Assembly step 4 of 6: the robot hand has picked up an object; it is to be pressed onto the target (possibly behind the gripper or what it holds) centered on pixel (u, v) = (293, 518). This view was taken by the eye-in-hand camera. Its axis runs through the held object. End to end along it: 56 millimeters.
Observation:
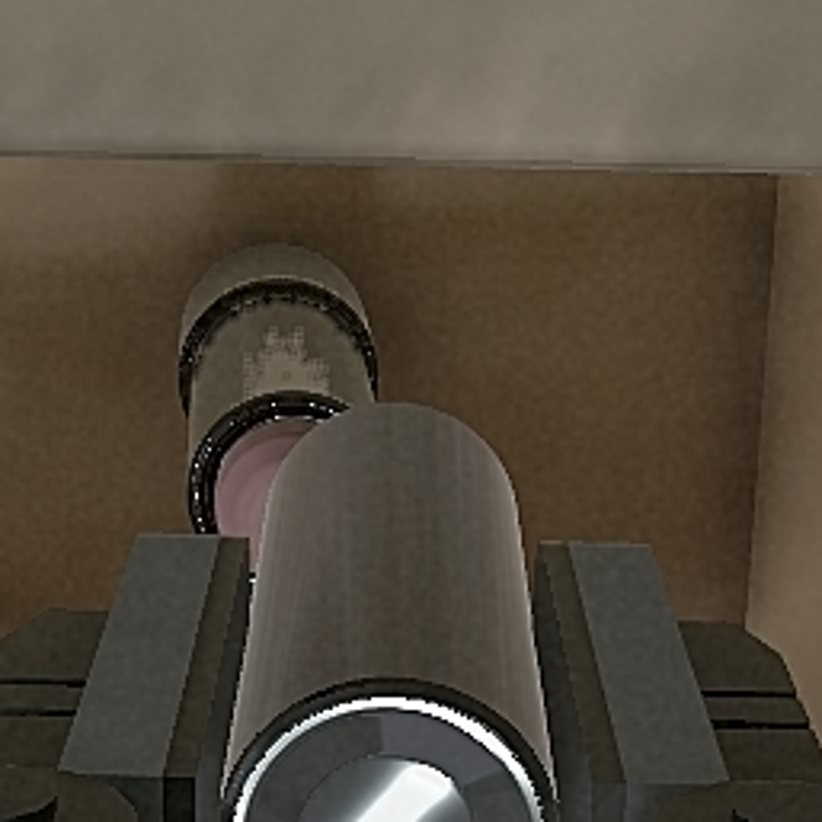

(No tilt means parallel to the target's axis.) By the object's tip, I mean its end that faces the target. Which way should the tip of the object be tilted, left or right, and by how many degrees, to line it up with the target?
Left, 4 degrees

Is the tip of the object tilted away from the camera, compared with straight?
No

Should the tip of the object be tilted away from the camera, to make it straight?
Yes

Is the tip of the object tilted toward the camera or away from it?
toward

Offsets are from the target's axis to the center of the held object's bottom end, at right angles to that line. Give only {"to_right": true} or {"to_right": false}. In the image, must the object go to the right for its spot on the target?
{"to_right": false}

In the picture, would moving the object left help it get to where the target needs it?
Yes

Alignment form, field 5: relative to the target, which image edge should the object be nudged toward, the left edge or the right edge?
Left edge

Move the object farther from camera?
No

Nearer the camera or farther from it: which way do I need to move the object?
Nearer the camera.
